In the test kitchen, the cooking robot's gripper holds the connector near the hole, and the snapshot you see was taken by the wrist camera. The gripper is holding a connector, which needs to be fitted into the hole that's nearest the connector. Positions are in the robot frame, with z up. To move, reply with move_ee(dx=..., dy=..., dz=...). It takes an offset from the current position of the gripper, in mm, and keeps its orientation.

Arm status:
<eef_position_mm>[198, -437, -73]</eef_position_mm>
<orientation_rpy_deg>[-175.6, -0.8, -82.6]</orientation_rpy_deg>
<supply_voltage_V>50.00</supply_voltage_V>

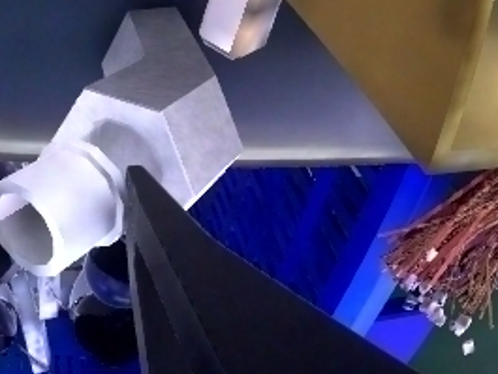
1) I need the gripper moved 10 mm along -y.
move_ee(dx=0, dy=-10, dz=0)
